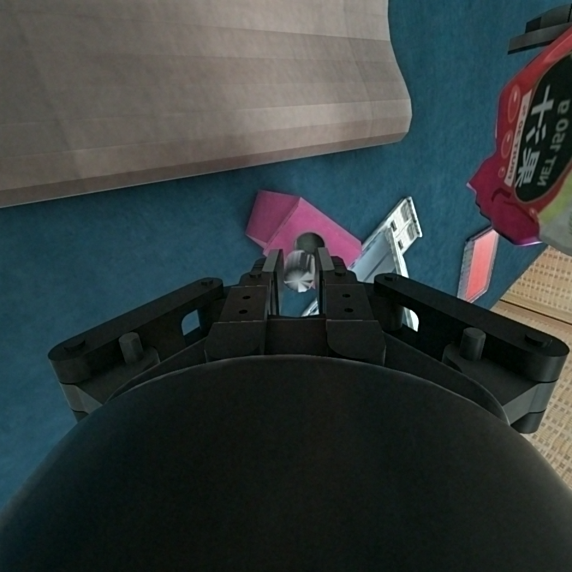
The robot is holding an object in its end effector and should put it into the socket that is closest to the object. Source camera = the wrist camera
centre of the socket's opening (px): [309, 246]
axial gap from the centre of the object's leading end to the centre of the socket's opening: 28.2 mm
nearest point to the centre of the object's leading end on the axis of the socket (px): [306, 268]
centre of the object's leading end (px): [300, 263]
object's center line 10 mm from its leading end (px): [299, 272]
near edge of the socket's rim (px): [312, 232]
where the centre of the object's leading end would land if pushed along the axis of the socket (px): [305, 241]
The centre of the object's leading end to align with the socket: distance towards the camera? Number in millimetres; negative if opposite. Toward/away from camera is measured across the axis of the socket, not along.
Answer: -2.6
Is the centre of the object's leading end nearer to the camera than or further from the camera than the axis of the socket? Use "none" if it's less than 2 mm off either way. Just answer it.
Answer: nearer
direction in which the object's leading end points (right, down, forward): [0.12, -0.56, 0.82]
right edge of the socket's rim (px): [324, 248]
